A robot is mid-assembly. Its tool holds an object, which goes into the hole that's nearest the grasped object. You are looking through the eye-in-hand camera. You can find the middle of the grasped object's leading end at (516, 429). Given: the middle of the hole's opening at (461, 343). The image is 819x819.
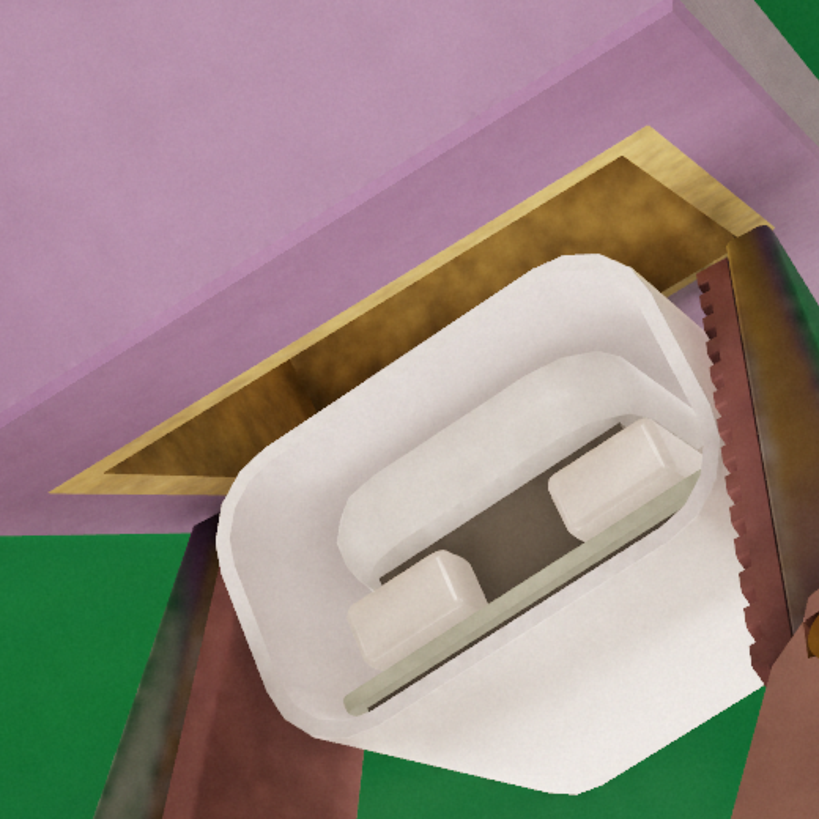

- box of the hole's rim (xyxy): [103, 155, 749, 482]
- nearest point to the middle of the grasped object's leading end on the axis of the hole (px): (497, 410)
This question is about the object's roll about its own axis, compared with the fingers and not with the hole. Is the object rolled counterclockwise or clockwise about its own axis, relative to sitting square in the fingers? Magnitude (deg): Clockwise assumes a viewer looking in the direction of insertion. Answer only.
counterclockwise, 1°
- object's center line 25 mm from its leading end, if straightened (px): (643, 667)
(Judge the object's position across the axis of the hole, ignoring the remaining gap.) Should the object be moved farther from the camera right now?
No
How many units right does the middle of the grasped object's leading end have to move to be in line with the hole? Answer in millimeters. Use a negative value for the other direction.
-1
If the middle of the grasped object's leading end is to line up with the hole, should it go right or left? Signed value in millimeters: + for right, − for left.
-1
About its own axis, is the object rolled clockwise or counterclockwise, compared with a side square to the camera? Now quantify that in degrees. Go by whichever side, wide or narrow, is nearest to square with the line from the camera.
counterclockwise, 17°
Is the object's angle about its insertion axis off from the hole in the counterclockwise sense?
Yes.
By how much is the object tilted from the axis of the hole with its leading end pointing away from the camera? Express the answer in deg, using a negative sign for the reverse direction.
16
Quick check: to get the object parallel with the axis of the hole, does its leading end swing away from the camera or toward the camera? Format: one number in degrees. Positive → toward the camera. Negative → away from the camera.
16
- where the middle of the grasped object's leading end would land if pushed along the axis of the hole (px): (482, 366)
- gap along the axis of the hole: 7 mm
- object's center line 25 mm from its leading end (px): (625, 658)
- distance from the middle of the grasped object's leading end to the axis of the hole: 12 mm
